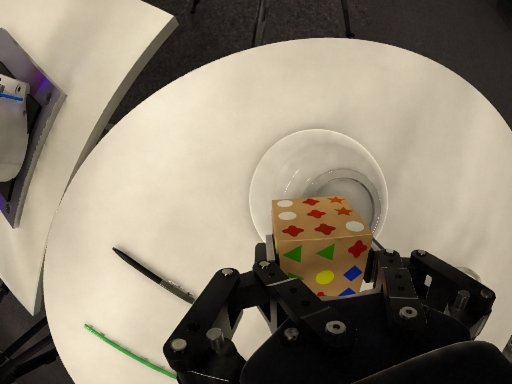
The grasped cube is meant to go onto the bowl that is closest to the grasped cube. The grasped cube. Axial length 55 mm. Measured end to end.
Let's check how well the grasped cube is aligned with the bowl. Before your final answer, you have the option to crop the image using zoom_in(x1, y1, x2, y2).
zoom_in(190, 130, 410, 350)
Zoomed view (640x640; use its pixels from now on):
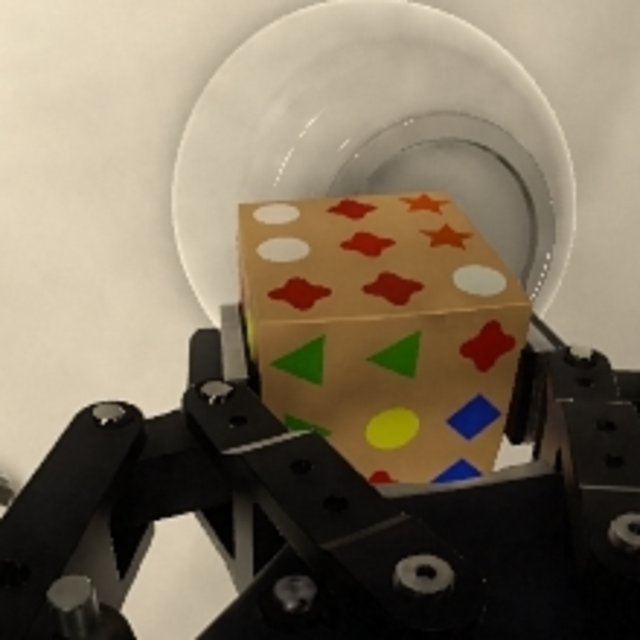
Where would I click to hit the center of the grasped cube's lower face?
(340, 288)
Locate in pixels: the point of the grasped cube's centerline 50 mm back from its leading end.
(384, 413)
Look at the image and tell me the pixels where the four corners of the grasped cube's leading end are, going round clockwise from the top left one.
(235, 201), (446, 188), (426, 360), (241, 376)
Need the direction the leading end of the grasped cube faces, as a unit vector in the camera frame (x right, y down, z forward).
[0.00, -0.38, 0.93]
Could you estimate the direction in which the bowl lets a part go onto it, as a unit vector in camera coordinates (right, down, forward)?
[-0.01, -0.13, 0.99]
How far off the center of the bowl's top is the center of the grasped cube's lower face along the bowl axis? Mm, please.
10.4 mm
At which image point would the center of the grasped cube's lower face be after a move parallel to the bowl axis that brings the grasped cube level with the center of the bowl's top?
(332, 278)
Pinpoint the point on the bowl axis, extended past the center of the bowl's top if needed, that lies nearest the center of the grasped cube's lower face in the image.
(454, 251)
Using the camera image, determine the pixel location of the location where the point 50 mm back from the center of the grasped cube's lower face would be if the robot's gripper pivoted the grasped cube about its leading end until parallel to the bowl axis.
(395, 359)
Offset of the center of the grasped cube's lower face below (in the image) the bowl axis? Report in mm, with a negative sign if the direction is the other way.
9.3
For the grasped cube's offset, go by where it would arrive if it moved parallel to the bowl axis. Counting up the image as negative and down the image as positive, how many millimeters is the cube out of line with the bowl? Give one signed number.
+9.3 mm
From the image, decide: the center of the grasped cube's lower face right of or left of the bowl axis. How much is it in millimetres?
left, 31.5 mm
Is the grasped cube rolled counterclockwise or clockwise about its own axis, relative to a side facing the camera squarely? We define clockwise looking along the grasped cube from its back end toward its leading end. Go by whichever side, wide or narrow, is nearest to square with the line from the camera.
clockwise
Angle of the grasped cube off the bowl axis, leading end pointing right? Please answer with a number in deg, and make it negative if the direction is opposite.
1
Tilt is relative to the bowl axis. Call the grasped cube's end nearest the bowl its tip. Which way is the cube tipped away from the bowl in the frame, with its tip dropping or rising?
rising
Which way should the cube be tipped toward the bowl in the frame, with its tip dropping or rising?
dropping
